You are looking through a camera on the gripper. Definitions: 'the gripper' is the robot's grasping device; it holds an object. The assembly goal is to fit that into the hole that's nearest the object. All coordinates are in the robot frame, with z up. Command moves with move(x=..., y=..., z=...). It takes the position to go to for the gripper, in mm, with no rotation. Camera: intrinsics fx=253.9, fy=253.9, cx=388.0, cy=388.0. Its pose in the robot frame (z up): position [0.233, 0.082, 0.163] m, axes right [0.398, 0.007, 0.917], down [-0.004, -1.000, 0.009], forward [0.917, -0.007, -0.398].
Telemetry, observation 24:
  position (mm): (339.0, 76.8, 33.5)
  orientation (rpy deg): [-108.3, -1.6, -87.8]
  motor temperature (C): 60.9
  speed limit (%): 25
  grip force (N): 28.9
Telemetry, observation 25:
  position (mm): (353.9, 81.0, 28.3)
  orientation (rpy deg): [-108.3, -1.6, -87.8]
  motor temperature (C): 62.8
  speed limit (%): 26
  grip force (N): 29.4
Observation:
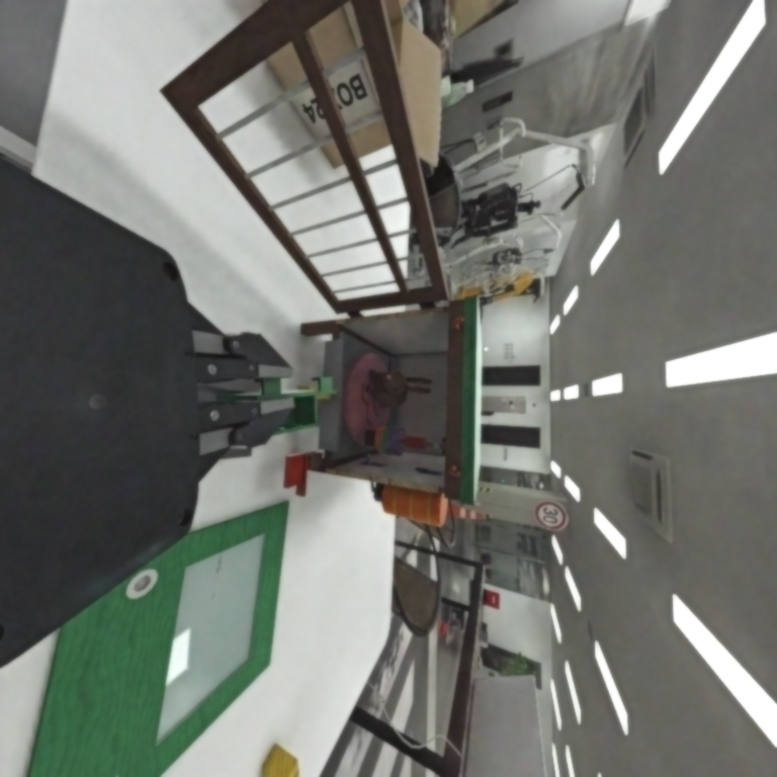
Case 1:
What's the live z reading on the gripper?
28.3

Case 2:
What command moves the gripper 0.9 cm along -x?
move(x=344.9, y=81.0, z=28.3)

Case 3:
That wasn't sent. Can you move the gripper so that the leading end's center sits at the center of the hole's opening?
move(x=323.8, y=83.7, z=0.5)
